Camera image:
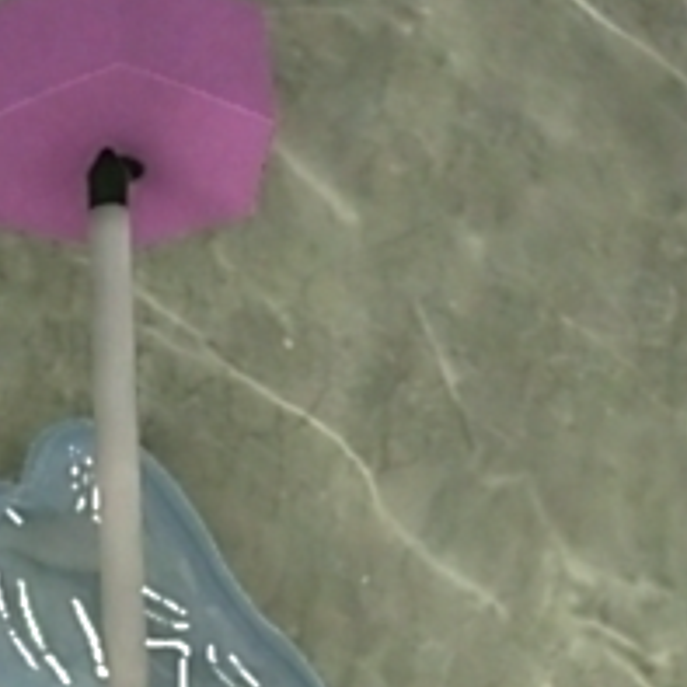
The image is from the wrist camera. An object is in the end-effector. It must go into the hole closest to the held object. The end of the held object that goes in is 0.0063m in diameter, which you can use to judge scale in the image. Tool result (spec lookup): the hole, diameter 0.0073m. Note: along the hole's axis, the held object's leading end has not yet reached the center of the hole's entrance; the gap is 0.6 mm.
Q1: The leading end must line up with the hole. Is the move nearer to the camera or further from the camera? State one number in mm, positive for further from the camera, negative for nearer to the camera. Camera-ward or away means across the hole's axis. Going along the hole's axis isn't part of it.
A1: 6.2

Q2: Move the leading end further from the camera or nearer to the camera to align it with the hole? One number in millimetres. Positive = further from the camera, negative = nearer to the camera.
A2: 6.2

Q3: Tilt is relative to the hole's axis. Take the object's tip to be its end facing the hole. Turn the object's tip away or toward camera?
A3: away

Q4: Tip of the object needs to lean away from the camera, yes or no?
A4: Yes

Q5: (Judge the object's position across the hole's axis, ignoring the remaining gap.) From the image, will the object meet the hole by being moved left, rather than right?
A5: No

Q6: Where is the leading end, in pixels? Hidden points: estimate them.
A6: [106, 150]

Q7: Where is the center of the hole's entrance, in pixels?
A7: [117, 170]

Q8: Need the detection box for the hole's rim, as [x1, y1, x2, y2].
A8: [93, 156, 142, 184]

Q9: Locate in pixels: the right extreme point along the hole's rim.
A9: [142, 170]

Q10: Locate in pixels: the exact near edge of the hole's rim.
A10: [117, 156]

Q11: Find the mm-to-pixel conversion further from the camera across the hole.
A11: 3.8

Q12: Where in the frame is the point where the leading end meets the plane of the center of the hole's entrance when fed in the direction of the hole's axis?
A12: [106, 147]

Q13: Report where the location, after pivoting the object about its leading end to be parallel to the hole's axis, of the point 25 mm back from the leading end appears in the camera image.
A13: [108, 277]
